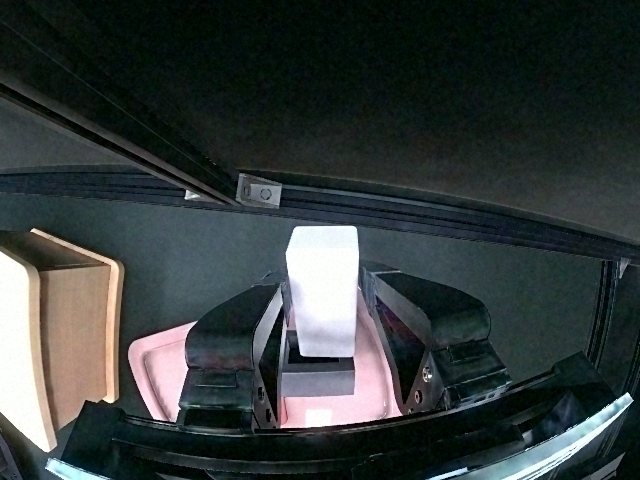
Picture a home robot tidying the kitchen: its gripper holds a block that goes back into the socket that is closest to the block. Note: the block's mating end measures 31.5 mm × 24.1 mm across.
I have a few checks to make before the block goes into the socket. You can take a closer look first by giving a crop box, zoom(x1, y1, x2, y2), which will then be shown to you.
zoom(210, 170, 420, 380)
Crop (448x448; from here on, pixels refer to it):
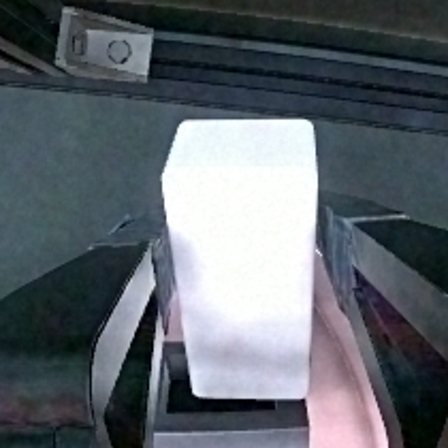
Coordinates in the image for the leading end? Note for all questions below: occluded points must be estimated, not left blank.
(252, 367)
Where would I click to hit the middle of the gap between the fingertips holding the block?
(241, 208)
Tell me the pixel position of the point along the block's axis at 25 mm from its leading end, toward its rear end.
(249, 305)
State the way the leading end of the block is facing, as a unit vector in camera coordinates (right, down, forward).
[0.05, 0.87, 0.49]
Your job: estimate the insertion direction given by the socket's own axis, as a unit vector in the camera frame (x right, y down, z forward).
[0.04, 0.93, 0.38]
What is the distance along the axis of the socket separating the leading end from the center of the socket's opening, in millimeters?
4.5
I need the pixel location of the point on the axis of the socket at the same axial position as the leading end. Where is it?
(217, 370)
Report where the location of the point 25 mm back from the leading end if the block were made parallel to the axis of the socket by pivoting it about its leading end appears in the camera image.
(250, 297)
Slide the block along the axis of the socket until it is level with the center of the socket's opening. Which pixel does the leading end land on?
(252, 379)
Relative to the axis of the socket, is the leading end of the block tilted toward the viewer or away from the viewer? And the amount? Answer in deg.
7 deg away
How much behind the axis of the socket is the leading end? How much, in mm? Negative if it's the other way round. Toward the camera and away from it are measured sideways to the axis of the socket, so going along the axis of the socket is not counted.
0.1
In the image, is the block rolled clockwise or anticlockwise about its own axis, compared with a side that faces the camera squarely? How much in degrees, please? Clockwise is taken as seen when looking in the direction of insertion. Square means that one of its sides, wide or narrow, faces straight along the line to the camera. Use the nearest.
5 deg clockwise
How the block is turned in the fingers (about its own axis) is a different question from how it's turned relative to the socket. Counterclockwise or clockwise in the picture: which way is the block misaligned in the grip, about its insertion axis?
clockwise
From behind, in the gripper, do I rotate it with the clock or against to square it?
against
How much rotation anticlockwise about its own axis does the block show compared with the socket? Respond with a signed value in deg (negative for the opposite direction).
-5
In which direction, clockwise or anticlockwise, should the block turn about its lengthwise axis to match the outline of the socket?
Anticlockwise
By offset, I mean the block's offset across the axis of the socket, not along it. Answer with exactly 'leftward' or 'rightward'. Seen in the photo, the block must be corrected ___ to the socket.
leftward
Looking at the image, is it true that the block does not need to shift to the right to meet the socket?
Yes
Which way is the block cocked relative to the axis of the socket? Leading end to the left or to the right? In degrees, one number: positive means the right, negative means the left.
1
